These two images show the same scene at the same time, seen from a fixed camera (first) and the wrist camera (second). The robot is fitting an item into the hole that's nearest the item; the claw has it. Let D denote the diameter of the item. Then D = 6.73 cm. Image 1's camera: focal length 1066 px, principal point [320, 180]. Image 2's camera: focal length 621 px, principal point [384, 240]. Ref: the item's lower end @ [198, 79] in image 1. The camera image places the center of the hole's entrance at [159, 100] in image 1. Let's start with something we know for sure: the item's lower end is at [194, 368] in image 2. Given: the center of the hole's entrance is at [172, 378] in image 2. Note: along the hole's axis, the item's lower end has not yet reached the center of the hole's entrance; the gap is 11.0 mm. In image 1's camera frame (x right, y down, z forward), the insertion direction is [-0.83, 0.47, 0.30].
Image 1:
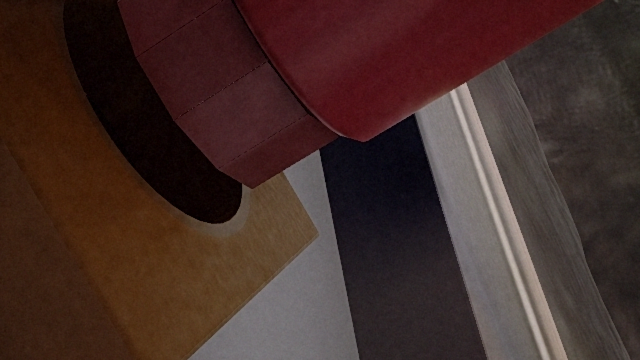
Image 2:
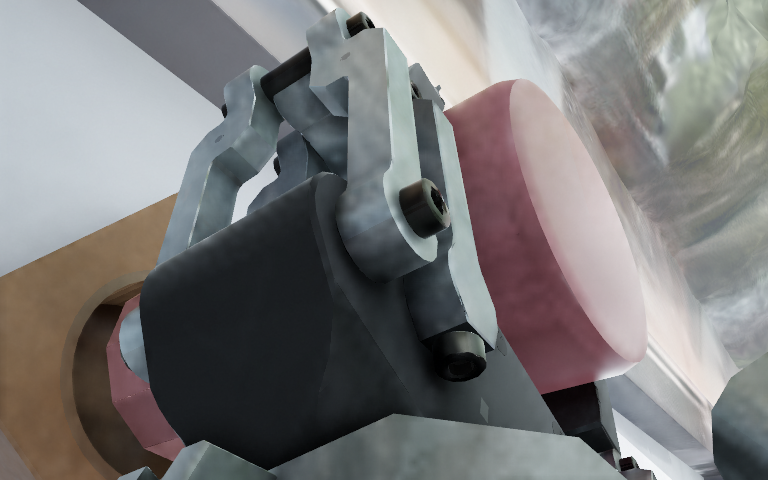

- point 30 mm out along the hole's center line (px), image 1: [259, 37]
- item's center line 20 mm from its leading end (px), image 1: [265, 36]
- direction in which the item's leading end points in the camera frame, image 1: [-0.83, 0.49, 0.26]
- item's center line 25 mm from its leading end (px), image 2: [247, 347]
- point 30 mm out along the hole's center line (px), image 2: [235, 358]
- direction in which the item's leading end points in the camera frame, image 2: [-0.79, 0.35, 0.51]
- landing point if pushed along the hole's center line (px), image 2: [172, 375]
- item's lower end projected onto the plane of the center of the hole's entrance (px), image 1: [162, 102]

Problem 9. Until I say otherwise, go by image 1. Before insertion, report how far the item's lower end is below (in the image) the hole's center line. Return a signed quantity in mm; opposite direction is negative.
0.8

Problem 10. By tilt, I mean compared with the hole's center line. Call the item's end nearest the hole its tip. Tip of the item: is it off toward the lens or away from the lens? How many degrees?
Toward the lens, 3°

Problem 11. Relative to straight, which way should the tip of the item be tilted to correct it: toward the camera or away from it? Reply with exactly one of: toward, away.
away

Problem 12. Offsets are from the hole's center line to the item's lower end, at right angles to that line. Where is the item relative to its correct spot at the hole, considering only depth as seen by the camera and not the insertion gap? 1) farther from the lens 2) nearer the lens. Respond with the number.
1

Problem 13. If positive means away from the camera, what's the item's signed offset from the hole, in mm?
+0.7 mm

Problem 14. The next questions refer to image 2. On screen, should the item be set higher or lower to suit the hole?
lower

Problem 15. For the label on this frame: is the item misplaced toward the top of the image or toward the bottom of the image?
Top

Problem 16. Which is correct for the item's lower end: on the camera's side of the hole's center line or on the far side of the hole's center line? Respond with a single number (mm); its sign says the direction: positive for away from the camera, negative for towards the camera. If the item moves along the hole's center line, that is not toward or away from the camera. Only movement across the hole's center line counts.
0.4

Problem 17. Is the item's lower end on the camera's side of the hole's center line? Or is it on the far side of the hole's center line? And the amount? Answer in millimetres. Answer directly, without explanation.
0.4 mm to the far side

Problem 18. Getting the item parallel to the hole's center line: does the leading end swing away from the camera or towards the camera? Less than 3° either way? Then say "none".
none

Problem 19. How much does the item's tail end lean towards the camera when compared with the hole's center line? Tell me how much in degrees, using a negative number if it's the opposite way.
1
